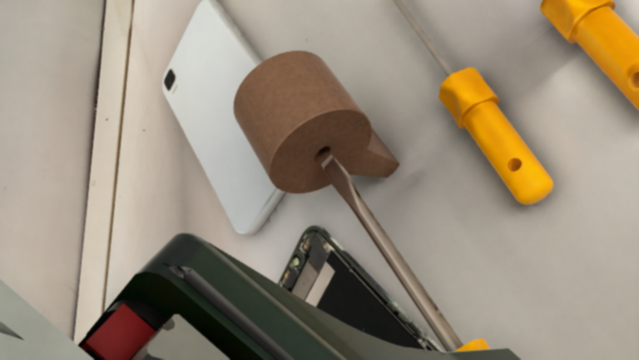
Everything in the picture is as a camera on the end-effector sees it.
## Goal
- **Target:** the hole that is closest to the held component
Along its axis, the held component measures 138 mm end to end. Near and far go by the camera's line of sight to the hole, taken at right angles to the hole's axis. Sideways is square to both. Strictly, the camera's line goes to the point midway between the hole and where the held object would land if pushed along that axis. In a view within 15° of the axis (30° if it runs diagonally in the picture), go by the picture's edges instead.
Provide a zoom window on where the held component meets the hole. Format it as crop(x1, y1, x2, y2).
crop(280, 140, 380, 240)
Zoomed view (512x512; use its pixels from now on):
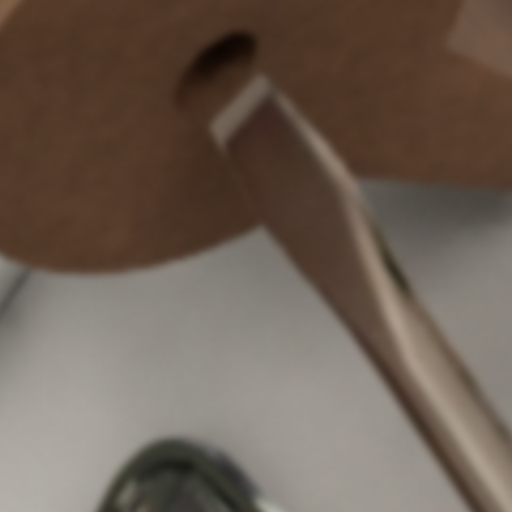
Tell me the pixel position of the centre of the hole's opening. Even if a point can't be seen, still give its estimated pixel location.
x=215, y=72
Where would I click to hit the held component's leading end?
x=237, y=100
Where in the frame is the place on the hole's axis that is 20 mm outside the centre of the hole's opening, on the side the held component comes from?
x=344, y=265
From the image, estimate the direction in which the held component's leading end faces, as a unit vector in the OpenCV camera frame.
[-0.47, -0.72, 0.50]
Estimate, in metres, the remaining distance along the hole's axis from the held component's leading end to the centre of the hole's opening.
0.004 m
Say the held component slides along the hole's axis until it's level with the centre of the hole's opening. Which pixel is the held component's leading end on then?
x=214, y=66
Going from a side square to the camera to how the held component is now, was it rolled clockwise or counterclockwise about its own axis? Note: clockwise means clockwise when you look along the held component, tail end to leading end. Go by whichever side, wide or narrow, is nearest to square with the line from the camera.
counterclockwise
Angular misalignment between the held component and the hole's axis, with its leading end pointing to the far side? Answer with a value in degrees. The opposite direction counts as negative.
-3
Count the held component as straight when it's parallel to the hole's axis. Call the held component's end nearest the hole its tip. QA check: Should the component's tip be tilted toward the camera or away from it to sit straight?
The tip should be tilted 3° away from the camera.
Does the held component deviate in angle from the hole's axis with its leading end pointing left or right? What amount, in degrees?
0°
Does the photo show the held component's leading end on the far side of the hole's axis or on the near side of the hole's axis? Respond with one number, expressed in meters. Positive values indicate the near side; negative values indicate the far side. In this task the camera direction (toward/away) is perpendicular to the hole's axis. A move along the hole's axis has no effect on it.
0.001
